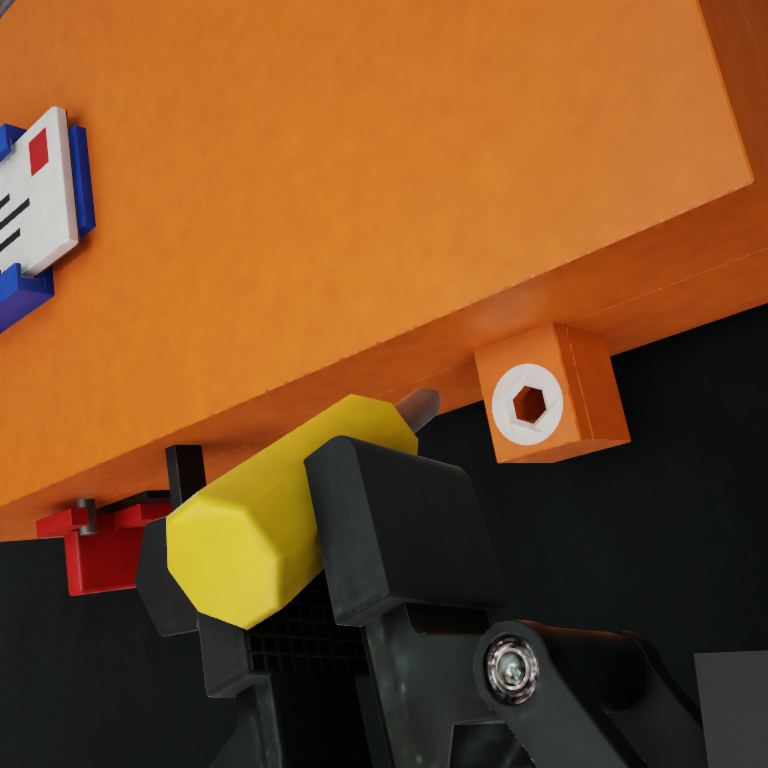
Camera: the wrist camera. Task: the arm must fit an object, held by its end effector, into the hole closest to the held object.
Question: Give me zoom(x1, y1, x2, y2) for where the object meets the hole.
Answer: zoom(250, 230, 590, 570)
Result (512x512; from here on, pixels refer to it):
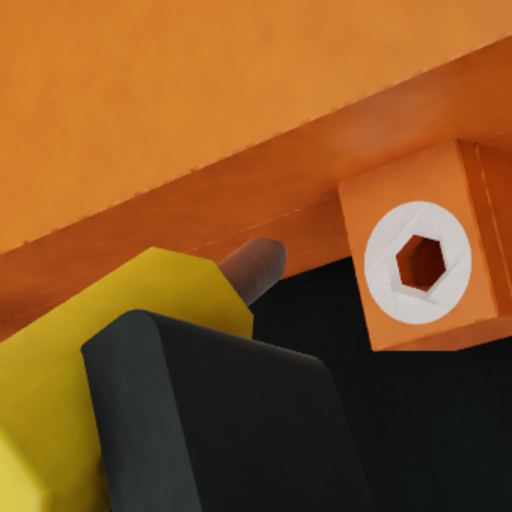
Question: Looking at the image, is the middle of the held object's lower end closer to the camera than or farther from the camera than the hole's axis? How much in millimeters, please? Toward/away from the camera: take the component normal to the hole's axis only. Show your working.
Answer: Leading end at (277, 249), hole at (416, 262)
Gap along the axis ≈ 30.6 mm
Pushed straight in, it lands at (429, 264)
Its miss has a component of 13.4 px closer to the camera
Scale that way ≈ 7.18 px/mm
Offset = 13.4 / 7.18 = 1.9 mm
Answer: 1.9 mm closer
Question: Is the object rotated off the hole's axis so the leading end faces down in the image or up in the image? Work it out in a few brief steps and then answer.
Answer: Leading end at (277, 249)
30 mm back along its center line: (139, 357)
If it were straight, that would be at (64, 229)
The difference has a component of 119.4 px down in the image
At about 11.96 px/mm, that's 119.4 / 11.96 = 10.0 mm
Its tail end leans asin(10.0 / 30) = 19° that way, so its leading end points up in the image
Answer: up
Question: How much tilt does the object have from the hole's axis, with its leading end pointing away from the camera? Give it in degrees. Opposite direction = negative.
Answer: +16
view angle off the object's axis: 29°
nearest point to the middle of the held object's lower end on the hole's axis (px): (263, 247)
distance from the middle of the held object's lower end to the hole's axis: 1.9 mm
